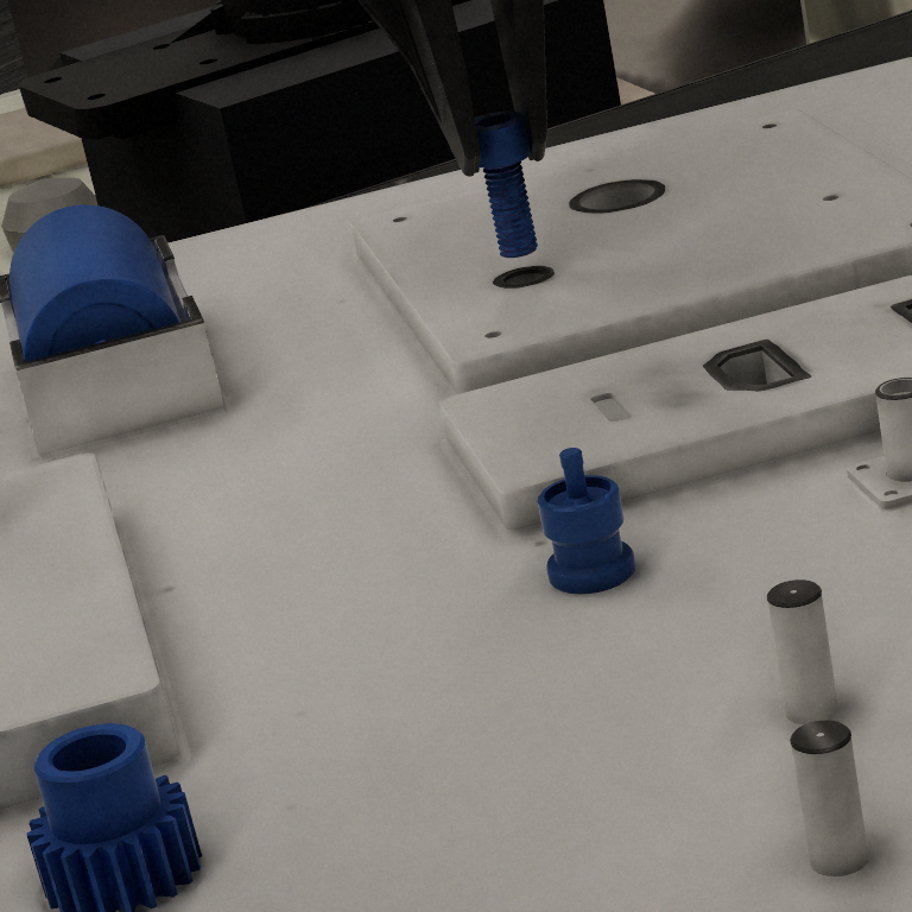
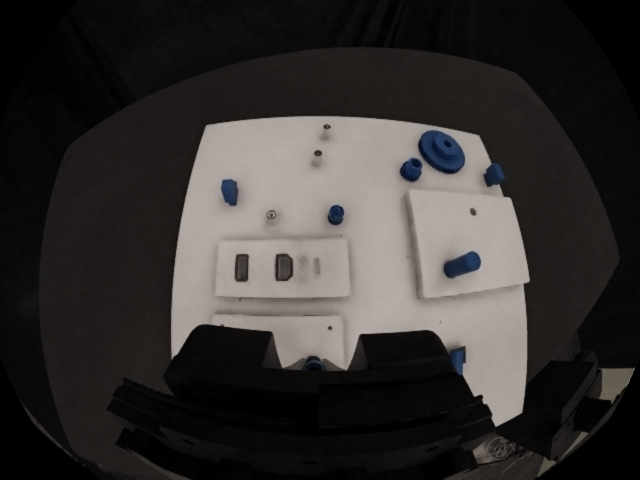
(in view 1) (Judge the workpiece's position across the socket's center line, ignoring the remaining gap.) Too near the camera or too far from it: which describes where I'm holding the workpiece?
Too near the camera.

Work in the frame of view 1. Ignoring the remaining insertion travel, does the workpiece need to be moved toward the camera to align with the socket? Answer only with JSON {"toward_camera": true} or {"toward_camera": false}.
{"toward_camera": false}
